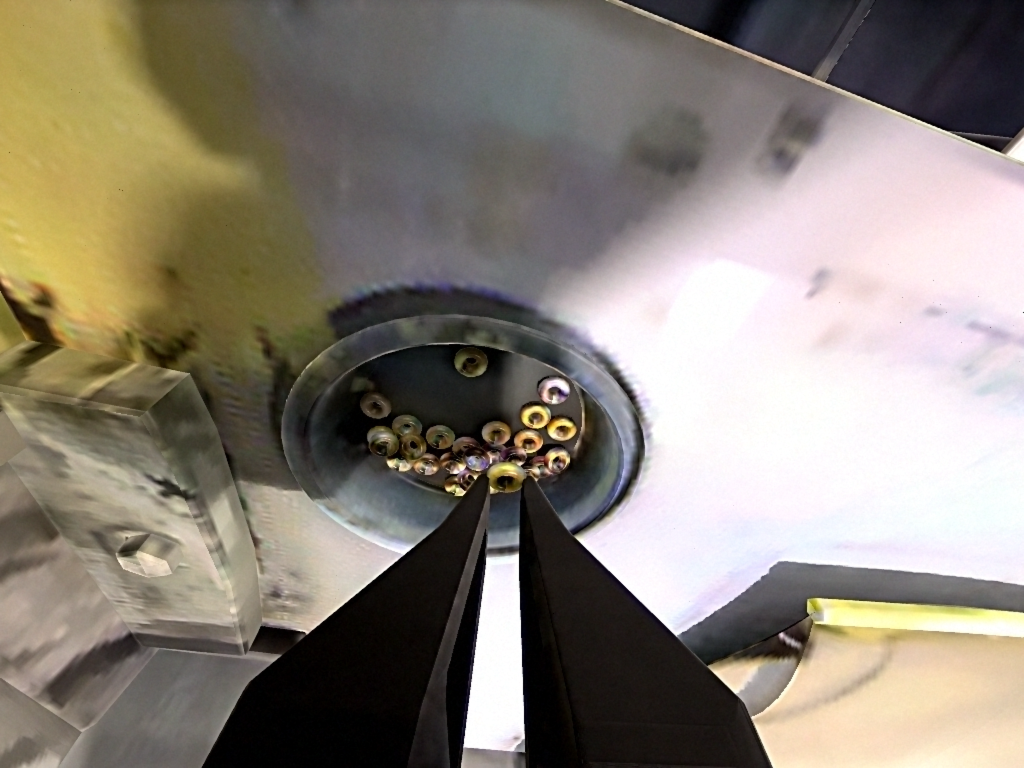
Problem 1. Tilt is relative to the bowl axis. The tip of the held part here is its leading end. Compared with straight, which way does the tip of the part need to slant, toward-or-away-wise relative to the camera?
Away from the camera

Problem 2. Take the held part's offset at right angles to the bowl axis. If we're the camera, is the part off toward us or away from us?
toward us

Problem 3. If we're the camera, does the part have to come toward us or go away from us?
away from us

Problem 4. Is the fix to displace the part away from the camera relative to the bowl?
Yes

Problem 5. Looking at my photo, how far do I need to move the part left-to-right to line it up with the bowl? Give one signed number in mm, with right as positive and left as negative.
-12.5 mm

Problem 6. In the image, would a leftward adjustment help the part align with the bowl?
Yes
